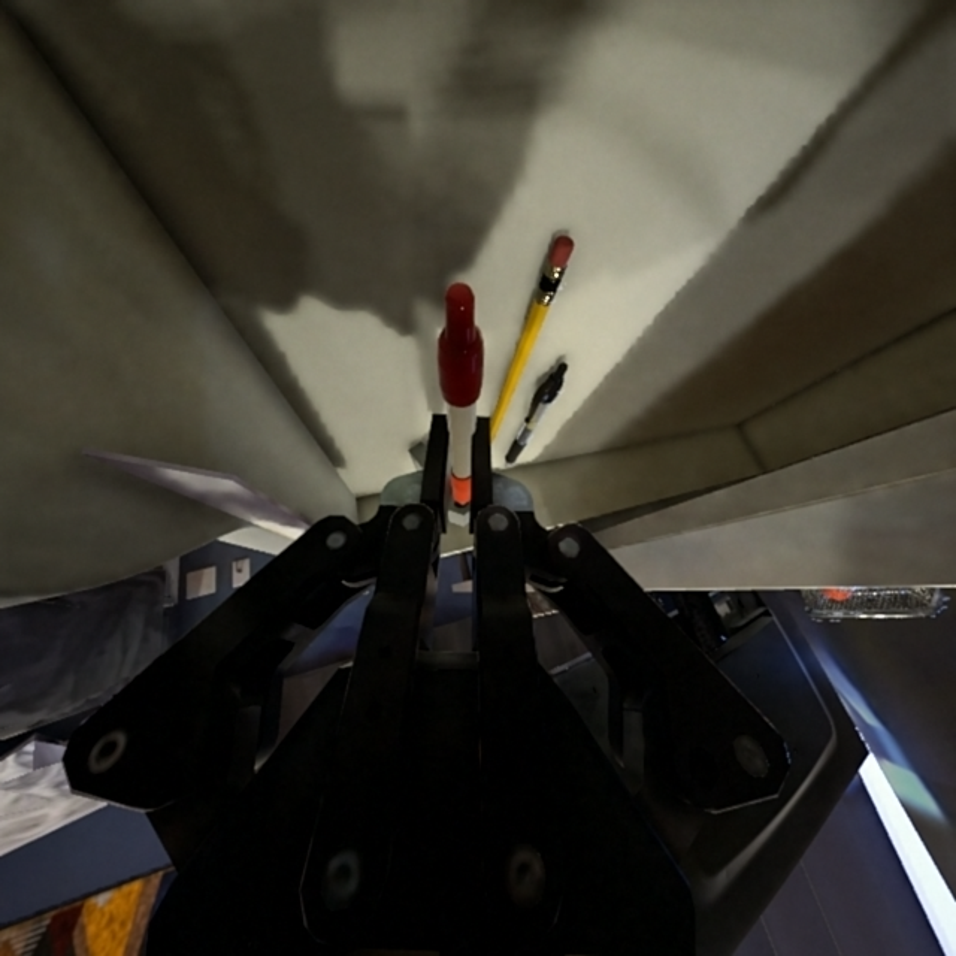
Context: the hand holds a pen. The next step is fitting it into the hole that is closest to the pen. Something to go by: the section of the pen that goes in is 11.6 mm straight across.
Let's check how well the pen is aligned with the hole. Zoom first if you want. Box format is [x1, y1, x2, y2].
[380, 420, 530, 570]
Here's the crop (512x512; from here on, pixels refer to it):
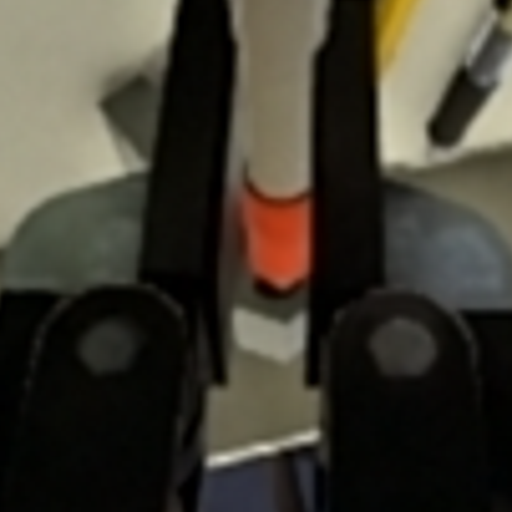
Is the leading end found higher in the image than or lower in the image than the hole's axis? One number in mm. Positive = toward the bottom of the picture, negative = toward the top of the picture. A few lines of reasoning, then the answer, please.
Leading end at (282, 277), hole at (276, 269)
Gap along the axis ≈ 10.2 mm
Pushed straight in, it lands at (282, 290)
Its miss has a component of 20.9 px toward the bottom of the picture
Scale that way ≈ 4.85 px/mm
Offset = 20.9 / 4.85 = 4.3 mm
Final answer: 4.3
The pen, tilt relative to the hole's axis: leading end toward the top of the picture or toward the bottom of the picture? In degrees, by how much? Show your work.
Leading end at (282, 277)
50 mm back along its center line: (282, 183)
If it were straight, that would be at (283, 188)
The difference has a component of 5.3 px toward the top of the picture
At about 6.58 px/mm, that's 5.3 / 6.58 = 0.8 mm
Its rear end leans asin(0.8 / 50) = 1° that way, so its leading end points toward the bottom of the picture
Final answer: down, 1 degree
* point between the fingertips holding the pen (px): (278, 49)
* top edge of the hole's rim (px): (276, 238)
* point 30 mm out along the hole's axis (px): (274, 223)
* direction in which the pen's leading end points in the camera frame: [-0.05, 0.34, 0.94]
